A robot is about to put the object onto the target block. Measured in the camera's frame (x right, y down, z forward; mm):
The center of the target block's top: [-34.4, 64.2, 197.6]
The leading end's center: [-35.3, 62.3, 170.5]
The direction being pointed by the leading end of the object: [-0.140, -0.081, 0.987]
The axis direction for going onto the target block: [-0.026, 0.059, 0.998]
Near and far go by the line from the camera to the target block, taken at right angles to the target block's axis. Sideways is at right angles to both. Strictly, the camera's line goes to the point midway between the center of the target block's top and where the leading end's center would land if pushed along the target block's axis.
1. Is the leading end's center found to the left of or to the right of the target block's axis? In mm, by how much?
left, 1.5 mm
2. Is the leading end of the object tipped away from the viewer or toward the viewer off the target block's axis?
toward
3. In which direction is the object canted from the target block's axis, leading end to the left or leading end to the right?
left
